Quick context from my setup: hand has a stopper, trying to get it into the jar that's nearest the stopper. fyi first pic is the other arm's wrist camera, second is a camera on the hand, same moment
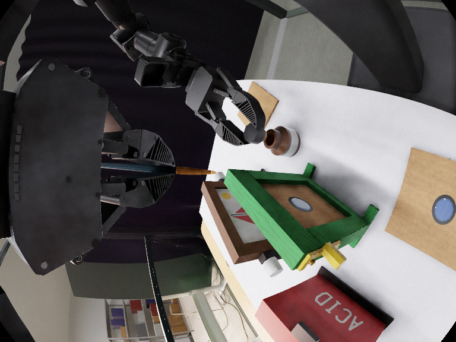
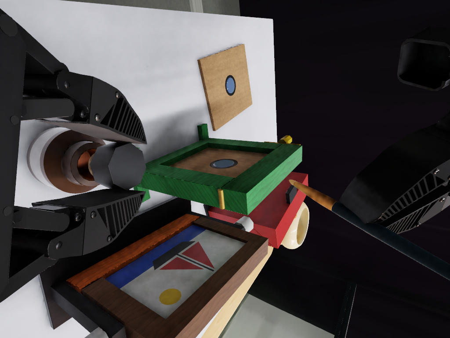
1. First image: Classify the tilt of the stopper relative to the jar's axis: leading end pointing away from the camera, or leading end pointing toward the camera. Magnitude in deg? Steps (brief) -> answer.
If it were straight, the stopper would be seen about 53° from end-on
It's seen about 46° from end-on
Its tail end leans 53 - 46 = 7° toward the camera, so its leading end points away from the camera
So: 7° away
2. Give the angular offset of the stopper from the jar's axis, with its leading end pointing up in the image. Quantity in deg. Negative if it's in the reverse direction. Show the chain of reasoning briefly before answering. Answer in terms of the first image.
Leading end at (262, 135)
20 mm back along its center line: (254, 133)
If it were straight, that would be at (253, 133)
The difference has a component of 0.3 px up in the image
At about 0.63 px/mm, that's 0.3 / 0.63 = 0.5 mm
Its tail end leans asin(0.5 / 20) = 1° that way, so its leading end points down in the image
So: -1
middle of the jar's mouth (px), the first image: (269, 138)
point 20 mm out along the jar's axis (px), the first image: (260, 136)
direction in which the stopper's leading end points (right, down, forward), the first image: [0.81, 0.05, 0.58]
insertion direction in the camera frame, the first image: [0.88, 0.06, 0.47]
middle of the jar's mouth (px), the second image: (93, 164)
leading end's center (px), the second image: (100, 164)
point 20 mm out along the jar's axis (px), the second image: (109, 168)
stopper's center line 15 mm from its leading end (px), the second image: (114, 165)
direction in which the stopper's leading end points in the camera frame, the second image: [-0.88, -0.04, 0.46]
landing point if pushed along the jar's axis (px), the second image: (90, 162)
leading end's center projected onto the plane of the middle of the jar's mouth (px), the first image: (269, 137)
